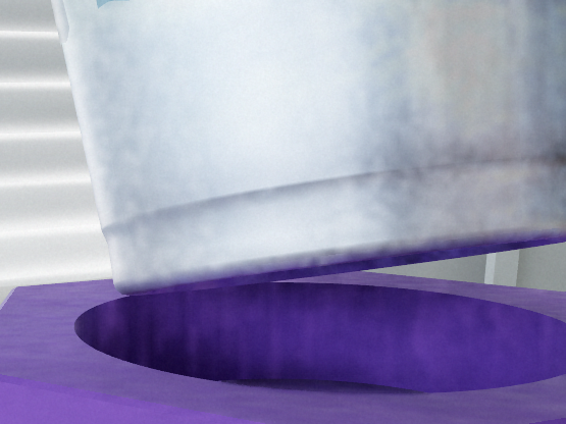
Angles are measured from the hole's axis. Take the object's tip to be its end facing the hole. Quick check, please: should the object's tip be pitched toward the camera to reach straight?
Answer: No

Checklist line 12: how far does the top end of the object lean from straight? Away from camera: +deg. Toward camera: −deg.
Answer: 10.8°

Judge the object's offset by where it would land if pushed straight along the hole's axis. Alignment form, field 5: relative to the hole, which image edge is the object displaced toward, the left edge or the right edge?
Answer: Right edge

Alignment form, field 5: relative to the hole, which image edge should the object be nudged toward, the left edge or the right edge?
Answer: Left edge

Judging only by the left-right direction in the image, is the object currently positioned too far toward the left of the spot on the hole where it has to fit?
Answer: No

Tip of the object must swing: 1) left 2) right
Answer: 1
